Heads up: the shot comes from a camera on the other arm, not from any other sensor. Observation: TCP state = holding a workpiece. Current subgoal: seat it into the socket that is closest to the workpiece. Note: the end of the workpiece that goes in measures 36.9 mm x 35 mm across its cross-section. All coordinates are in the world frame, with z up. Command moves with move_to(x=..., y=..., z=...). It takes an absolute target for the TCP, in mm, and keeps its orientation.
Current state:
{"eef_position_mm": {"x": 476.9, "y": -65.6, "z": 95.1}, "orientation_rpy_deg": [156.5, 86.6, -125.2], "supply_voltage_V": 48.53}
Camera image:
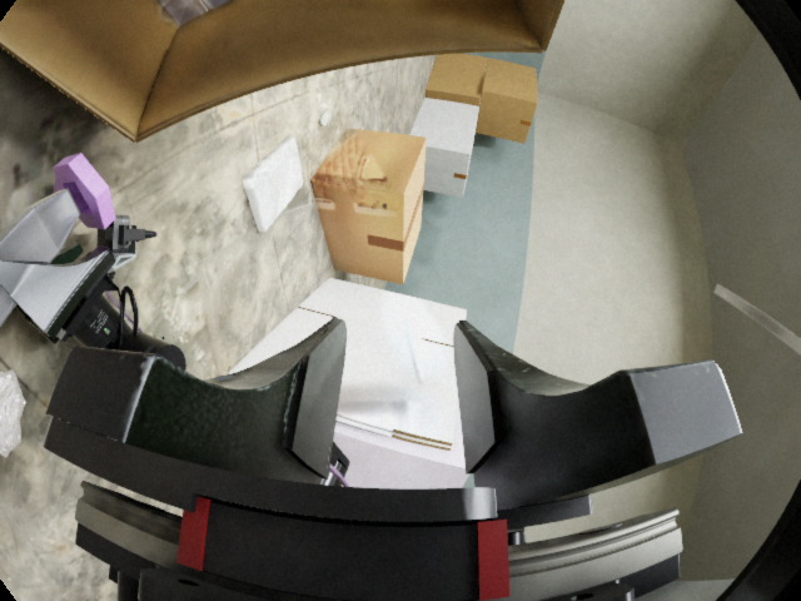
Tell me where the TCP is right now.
{"x": 476.9, "y": -65.6, "z": 95.1}
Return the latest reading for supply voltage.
48.53 V
